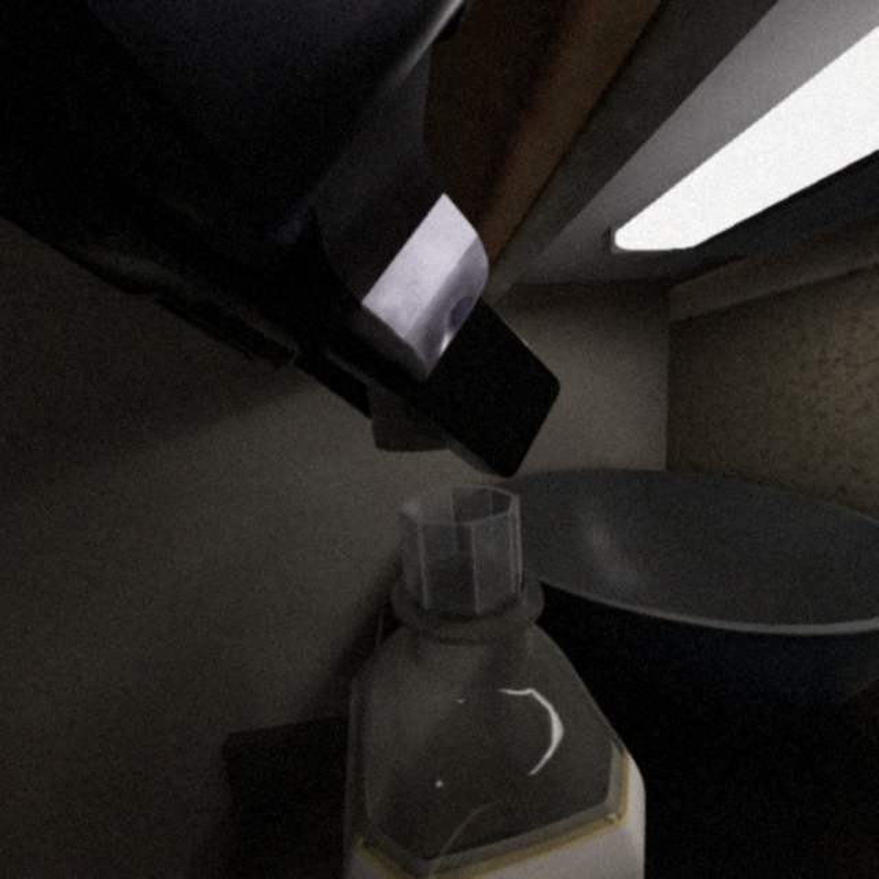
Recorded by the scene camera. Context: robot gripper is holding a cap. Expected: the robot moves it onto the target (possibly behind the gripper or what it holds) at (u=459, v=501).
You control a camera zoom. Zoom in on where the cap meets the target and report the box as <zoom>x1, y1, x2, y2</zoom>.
<zoom>260, 370, 530, 640</zoom>
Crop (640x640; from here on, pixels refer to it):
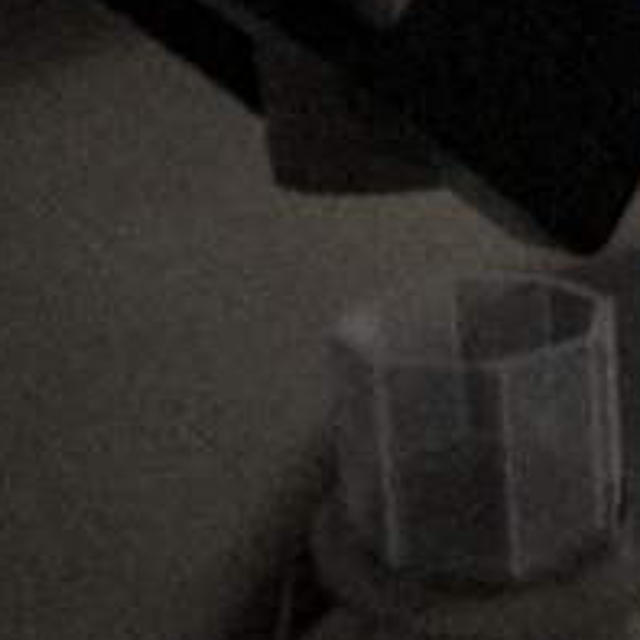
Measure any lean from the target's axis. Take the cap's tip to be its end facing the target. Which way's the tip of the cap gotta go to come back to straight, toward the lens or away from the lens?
Toward
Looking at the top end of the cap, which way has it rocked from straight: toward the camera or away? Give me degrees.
Toward the camera, 5.3°
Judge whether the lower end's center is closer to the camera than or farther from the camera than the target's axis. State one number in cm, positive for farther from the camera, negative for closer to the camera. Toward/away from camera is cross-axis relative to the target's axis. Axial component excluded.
0.6
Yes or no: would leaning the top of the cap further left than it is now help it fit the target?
no
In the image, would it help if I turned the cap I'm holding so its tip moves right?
No
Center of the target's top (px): (472, 313)
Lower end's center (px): (436, 150)
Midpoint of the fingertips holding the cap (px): (499, 129)
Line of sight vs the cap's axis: 78.1 degrees
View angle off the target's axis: 71.4 degrees
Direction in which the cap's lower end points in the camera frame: [0.15, 0.96, 0.22]
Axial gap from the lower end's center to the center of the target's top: 1.5 cm
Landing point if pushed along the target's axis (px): (446, 295)
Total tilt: 6.9 degrees
